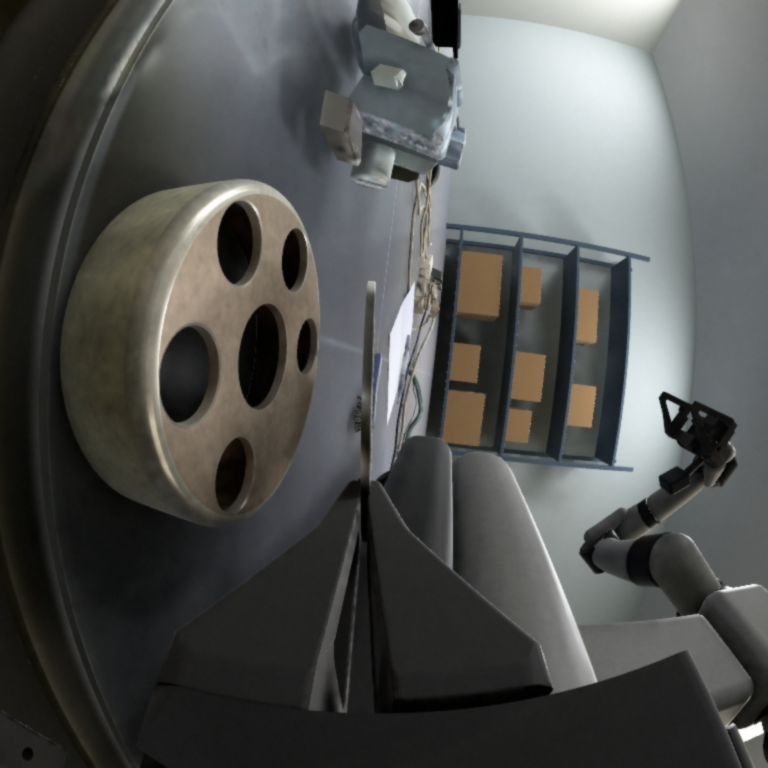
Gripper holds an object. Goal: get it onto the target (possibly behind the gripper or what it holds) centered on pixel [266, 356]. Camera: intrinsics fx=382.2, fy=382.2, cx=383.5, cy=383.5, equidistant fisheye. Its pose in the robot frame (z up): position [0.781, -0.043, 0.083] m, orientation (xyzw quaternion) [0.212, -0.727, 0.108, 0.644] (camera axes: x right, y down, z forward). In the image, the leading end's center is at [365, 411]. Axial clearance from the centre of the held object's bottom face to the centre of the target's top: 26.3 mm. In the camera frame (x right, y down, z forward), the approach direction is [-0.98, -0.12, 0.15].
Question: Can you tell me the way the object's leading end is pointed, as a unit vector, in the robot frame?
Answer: [0.12, 0.16, -0.98]
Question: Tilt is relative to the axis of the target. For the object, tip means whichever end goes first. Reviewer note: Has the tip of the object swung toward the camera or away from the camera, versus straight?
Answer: The tip has swung 10° toward the camera.
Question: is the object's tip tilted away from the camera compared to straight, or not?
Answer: no
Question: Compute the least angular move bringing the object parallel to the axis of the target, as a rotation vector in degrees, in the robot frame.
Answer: [-9, 7, 0]
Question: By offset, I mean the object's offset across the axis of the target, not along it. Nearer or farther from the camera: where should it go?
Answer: nearer
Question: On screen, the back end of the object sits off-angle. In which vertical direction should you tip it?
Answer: Down
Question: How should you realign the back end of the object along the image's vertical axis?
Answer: Tilt it down
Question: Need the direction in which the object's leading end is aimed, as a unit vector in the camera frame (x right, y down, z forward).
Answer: [-1.00, -0.02, -0.03]
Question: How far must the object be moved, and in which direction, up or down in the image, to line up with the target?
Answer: 14 mm up
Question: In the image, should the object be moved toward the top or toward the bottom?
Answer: Top
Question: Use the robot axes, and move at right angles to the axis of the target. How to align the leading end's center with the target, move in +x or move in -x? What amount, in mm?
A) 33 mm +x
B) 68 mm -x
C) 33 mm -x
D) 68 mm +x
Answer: A
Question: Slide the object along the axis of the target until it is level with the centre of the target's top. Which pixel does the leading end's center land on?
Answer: [296, 402]
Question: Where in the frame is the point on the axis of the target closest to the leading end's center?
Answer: [350, 365]
